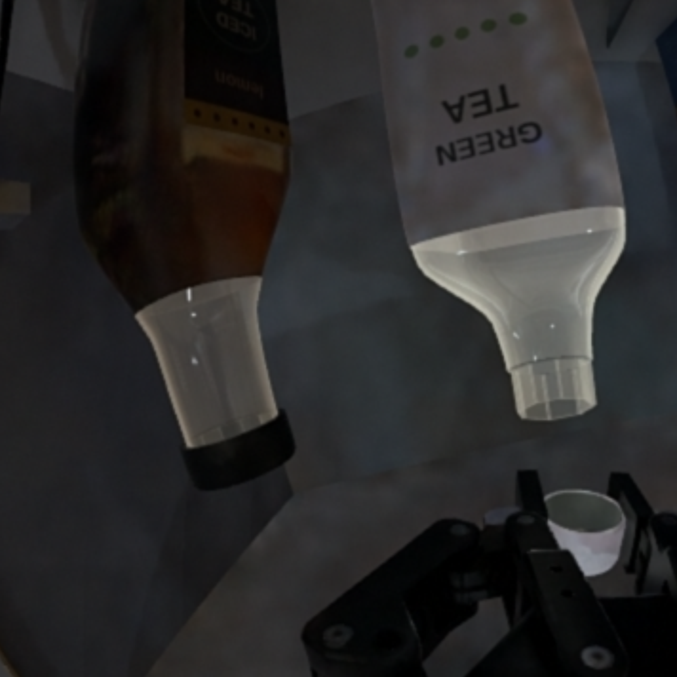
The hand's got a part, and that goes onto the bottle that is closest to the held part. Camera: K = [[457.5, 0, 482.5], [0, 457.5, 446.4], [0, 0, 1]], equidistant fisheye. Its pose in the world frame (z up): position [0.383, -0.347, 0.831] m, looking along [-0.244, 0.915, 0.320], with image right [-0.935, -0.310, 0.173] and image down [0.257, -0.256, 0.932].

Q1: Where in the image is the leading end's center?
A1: [582, 510]
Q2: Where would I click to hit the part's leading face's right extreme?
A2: [626, 513]
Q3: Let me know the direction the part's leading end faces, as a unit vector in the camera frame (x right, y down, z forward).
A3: [0.03, -0.93, -0.38]
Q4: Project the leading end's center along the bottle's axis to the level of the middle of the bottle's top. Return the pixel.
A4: [571, 407]
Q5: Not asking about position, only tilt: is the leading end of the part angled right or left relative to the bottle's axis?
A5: Right
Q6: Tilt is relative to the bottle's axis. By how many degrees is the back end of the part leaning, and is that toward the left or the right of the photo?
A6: 12°, toward the left.
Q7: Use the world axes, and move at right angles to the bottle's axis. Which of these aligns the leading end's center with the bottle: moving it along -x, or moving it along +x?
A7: +x
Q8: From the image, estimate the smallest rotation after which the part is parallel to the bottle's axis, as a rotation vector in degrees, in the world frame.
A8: [7, -10, 0]
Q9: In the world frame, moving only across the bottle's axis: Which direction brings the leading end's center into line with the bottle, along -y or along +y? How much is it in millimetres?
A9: 3.0 mm +y
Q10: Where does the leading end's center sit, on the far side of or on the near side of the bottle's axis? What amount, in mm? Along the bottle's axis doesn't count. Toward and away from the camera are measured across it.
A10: Unclear from this view: somewhere between 4.0 mm to the near side and 6.0 mm to the far side. A closer look or another angle would help.
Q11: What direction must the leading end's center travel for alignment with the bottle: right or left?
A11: Left
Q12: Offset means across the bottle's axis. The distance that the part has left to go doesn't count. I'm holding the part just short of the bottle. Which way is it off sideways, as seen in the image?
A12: Right.
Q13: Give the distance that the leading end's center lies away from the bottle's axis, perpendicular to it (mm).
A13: 4.8
